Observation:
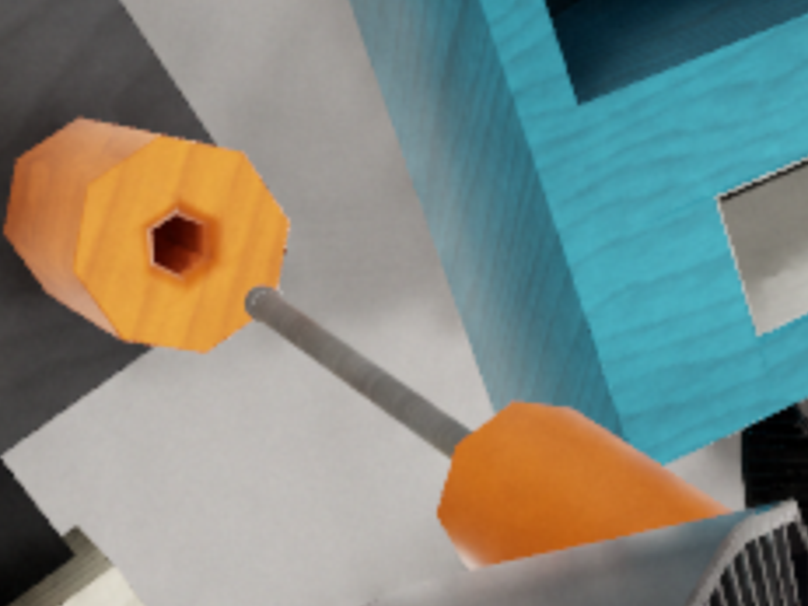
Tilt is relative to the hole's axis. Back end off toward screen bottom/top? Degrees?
Toward screen bottom, 12°
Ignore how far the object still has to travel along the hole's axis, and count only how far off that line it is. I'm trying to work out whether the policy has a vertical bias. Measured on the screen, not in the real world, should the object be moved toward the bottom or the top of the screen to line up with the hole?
Top
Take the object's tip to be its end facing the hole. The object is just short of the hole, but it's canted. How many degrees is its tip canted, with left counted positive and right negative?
+10°
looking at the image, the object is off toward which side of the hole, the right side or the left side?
the right side
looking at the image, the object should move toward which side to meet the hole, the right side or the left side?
the left side
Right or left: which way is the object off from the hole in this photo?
It's off to the right.
